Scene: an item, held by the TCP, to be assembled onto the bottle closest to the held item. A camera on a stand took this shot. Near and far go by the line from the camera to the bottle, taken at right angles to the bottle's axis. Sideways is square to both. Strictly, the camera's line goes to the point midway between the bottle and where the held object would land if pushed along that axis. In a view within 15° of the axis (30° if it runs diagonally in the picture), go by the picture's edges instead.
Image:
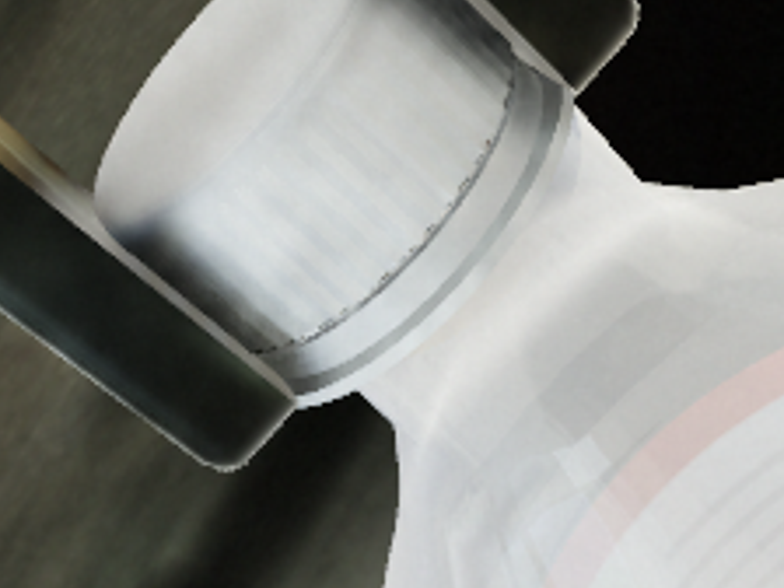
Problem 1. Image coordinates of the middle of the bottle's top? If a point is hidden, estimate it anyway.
(529, 319)
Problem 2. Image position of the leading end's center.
(412, 235)
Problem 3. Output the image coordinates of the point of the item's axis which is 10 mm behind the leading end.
(300, 134)
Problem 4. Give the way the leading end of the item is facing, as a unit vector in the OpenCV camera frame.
[0.72, 0.55, 0.42]
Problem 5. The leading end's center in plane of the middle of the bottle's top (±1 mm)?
No
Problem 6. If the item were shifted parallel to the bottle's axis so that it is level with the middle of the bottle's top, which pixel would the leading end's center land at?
(515, 338)
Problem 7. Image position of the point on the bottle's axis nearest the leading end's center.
(428, 214)
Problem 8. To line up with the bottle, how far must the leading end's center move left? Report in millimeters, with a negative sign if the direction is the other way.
-1.6
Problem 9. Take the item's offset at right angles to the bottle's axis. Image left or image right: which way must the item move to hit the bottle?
Image right
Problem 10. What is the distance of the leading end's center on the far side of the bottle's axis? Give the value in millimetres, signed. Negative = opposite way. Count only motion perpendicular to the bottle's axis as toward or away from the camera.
-0.3
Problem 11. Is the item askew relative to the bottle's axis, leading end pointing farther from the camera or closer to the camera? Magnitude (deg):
14 degrees closer
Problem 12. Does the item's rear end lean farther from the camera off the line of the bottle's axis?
Yes
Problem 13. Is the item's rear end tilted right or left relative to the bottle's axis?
Left
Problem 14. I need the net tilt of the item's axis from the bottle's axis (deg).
15
